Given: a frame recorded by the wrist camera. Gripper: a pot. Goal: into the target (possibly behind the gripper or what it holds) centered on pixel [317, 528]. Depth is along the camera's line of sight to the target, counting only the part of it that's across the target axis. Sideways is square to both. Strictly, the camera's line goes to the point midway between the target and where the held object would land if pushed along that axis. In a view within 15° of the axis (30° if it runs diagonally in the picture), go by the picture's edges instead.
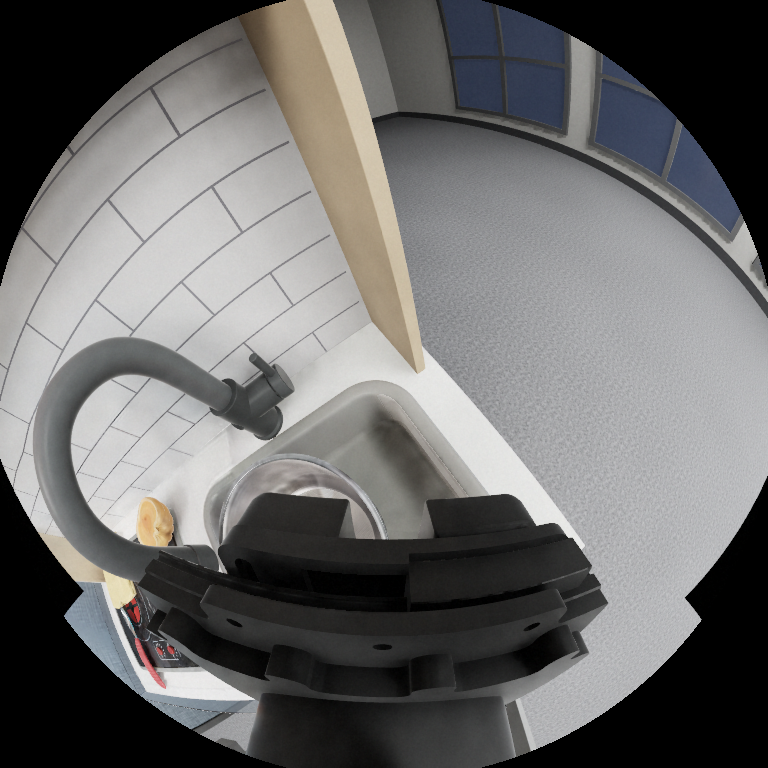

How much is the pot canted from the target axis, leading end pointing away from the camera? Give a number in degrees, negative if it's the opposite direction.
-2
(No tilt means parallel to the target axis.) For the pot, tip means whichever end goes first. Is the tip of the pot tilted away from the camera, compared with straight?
No
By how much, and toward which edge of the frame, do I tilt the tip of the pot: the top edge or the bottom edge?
4° toward the bottom edge
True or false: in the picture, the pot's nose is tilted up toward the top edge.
True
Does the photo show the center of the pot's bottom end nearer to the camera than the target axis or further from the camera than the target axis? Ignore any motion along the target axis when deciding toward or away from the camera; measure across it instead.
nearer
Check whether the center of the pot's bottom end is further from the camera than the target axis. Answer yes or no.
no
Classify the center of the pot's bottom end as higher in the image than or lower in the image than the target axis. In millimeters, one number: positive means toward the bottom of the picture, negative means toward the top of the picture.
9.7
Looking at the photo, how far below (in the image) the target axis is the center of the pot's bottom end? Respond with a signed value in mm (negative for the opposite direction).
9.7
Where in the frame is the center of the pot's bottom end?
[323, 539]
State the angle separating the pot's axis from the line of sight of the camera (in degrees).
28 deg
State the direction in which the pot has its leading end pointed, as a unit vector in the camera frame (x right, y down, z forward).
[0.23, 0.35, 0.91]
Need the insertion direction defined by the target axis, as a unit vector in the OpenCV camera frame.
[0.21, 0.41, 0.89]
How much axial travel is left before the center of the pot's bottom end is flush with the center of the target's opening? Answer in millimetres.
10.1 mm
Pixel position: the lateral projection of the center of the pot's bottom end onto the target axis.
[311, 529]
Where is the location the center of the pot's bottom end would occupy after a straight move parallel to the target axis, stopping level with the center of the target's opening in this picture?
[329, 538]
